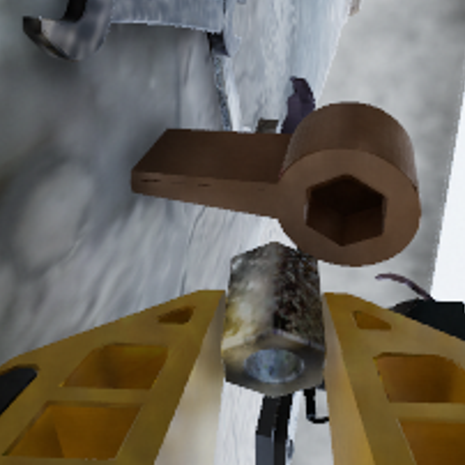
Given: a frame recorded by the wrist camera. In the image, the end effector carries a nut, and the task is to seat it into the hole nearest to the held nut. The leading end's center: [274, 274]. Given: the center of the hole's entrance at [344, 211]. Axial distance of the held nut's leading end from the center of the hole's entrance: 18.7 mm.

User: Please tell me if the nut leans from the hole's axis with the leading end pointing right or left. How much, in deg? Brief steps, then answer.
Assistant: Leading end at [274, 274]
10 mm back along its center line: [274, 319]
If it were straight, that would be at [263, 315]
The difference has a component of 10.6 px right
At about 5.44 px/mm, that's 10.6 / 5.44 = 1.9 mm
Its rear end leans asin(1.9 / 10) = 11° that way, so its leading end points left
Answer: Left, 11°
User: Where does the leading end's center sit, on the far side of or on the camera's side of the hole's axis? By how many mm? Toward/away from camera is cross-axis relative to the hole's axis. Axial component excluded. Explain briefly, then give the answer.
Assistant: Leading end at [274, 274], hole at [344, 211]
Gap along the axis ≈ 18.7 mm
Pushed straight in, it lands at [289, 216]
Its miss has a component of 16.8 px away from the camera
Scale that way ≈ 3.41 px/mm
Offset = 16.8 / 3.41 = 4.9 mm
Answer: Far side, 4.9 mm
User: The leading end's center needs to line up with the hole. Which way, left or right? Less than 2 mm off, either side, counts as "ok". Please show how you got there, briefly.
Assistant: Leading end at [274, 274], hole at [344, 211]
Gap along the axis ≈ 18.7 mm
Pushed straight in, it lands at [289, 216]
Its miss has a component of 53.3 px left
Scale that way ≈ 4.32 px/mm
Offset = 53.3 / 4.32 = 12.3 mm
Answer: Right
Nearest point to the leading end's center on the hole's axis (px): [338, 271]
